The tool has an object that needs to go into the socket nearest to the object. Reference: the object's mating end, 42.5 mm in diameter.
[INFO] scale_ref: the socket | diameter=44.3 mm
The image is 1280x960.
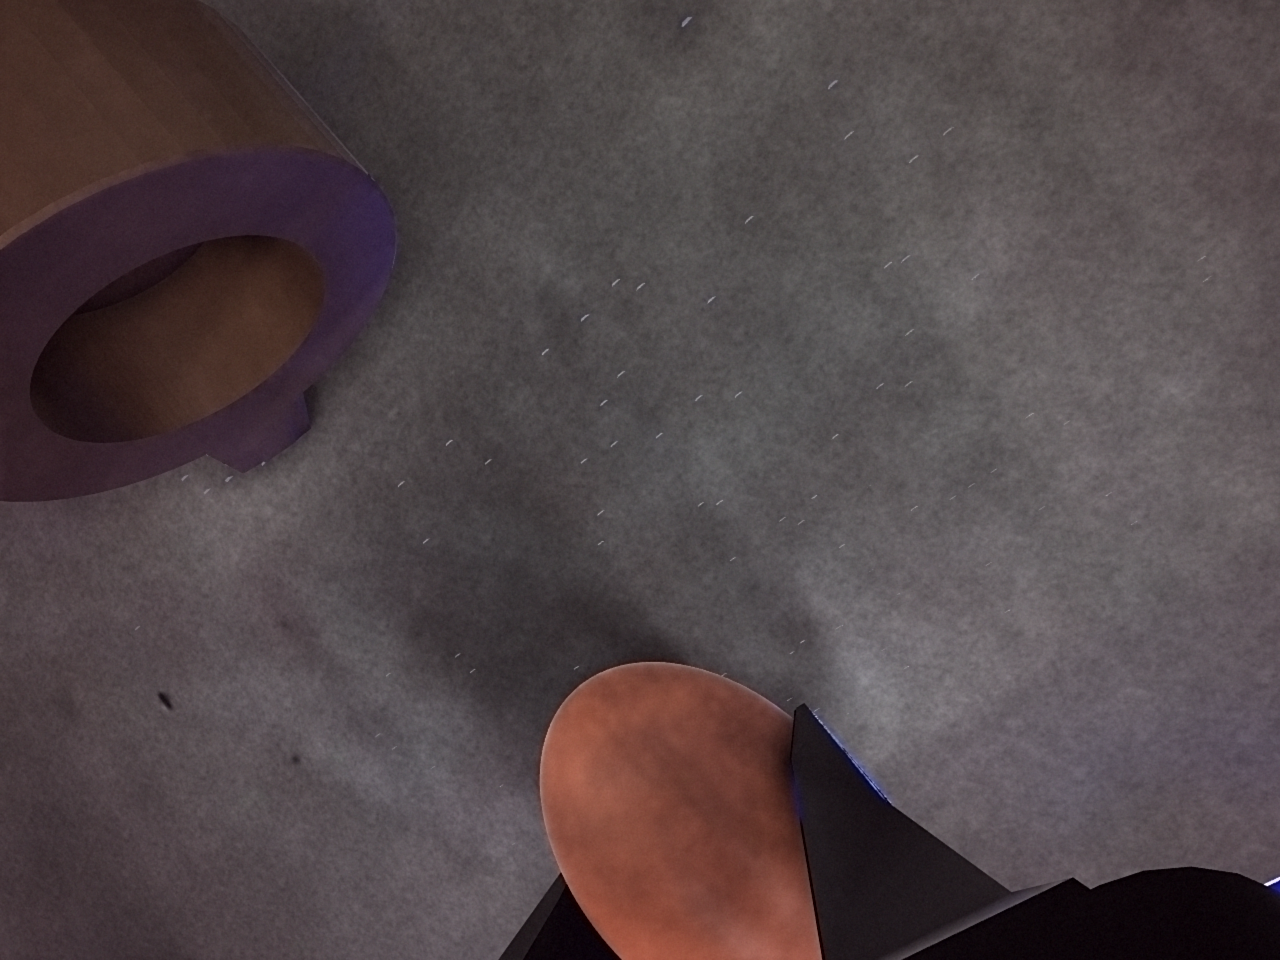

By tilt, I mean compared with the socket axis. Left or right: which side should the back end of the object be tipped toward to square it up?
Left

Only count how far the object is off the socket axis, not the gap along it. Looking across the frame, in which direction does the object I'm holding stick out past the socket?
To the right.

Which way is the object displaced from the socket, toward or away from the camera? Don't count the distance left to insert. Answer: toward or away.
away
